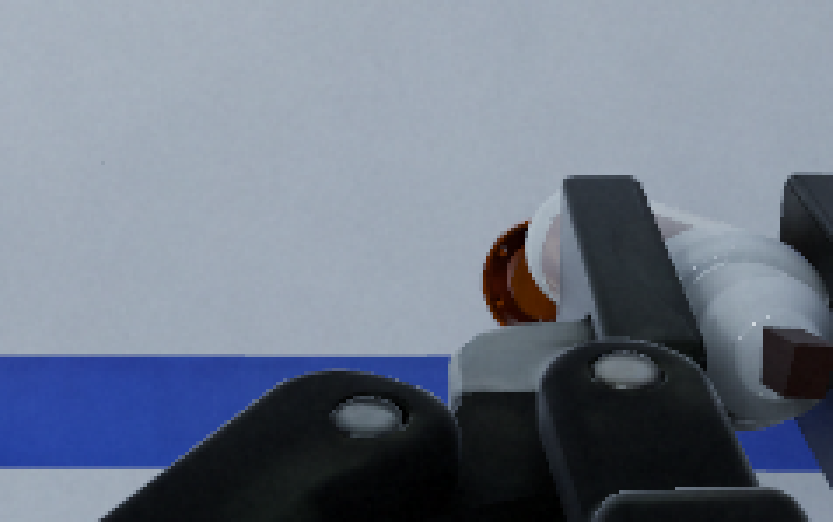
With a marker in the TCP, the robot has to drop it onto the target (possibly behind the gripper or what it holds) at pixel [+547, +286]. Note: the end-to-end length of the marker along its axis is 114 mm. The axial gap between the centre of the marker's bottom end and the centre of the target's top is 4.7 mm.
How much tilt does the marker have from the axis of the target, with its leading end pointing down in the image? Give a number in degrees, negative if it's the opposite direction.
1

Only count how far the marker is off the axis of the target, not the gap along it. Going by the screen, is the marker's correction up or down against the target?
The correction is down on the screen.

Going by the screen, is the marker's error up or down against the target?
The error is up on the screen.

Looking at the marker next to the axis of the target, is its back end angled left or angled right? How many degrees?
5 degrees right

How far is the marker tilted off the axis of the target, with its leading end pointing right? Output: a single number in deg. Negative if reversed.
-5
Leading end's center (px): (589, 247)
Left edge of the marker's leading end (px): (525, 247)
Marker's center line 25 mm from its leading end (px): (619, 264)
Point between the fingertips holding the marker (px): (704, 274)
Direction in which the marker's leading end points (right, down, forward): [-0.01, 0.02, 1.00]
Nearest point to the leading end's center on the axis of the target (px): (548, 290)
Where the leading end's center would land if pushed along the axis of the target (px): (587, 244)
